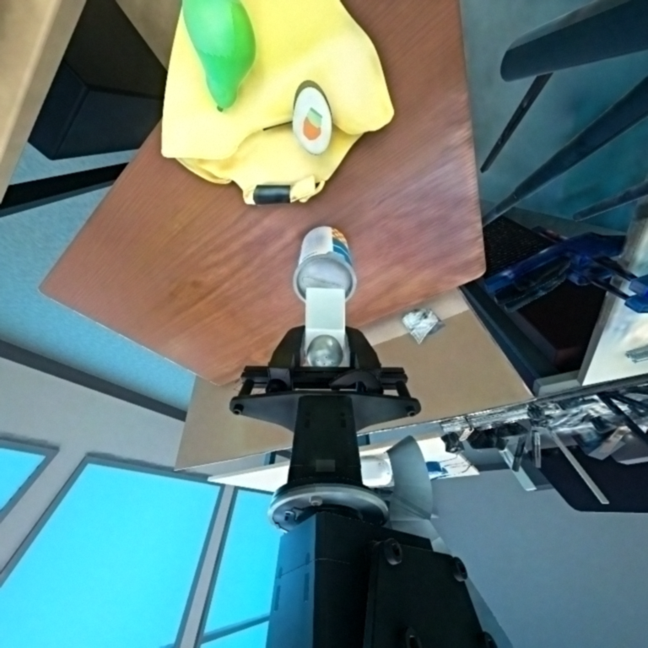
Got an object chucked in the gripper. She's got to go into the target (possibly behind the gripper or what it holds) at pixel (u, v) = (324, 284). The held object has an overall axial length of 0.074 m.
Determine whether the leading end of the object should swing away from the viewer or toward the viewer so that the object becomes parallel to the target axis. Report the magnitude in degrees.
7° toward
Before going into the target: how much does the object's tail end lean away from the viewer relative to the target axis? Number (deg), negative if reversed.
-7
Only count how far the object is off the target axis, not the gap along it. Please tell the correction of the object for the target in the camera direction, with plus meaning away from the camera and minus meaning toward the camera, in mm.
-3 mm
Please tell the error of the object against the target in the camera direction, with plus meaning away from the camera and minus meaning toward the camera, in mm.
+3 mm
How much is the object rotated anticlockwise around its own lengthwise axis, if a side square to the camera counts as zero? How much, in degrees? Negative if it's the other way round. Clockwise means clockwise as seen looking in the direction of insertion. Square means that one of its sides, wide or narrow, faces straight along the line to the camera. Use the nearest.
-3
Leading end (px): (324, 304)
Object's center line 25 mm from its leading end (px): (324, 320)
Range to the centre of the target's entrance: 21.8 cm
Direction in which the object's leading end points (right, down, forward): [0.00, -0.61, 0.79]
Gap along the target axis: 29 mm
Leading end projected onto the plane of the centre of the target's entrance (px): (324, 287)
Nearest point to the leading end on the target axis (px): (324, 302)
